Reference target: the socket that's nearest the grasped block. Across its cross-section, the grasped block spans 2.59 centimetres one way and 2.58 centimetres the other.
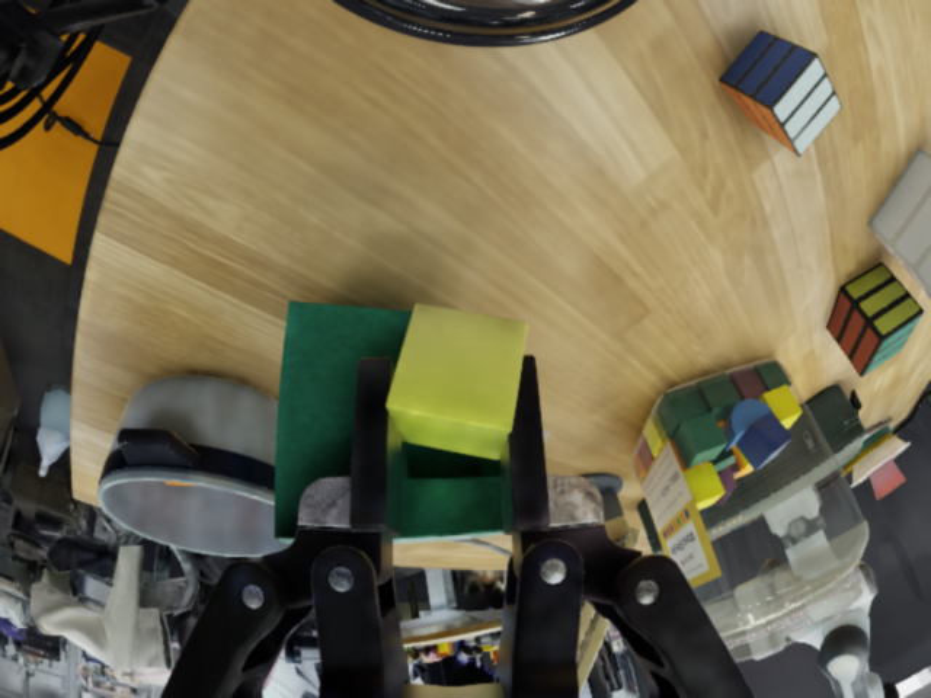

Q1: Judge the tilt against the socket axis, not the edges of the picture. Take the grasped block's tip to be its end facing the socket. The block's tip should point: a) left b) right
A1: a
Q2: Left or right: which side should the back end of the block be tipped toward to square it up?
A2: Right
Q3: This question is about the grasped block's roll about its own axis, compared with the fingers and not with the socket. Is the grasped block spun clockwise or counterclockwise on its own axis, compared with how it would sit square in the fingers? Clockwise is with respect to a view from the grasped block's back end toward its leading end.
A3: Clockwise
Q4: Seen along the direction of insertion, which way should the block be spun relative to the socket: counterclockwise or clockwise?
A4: It should be spun counterclockwise.
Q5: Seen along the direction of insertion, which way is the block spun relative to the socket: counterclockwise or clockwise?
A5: It's spun clockwise.
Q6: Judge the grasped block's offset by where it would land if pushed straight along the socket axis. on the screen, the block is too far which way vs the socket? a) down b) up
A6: b
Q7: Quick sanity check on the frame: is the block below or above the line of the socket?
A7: Above
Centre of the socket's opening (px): (452, 430)
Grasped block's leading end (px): (459, 405)
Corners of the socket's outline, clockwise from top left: (402, 383), (491, 387), (503, 476), (407, 478)
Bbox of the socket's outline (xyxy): [402, 383, 503, 478]
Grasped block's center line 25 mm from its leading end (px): (460, 364)
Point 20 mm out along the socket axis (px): (478, 405)
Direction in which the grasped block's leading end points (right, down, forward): [-0.02, 0.46, 0.89]
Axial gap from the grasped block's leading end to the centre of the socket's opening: 8 mm
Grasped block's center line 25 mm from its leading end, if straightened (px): (495, 365)
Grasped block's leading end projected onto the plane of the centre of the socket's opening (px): (450, 414)
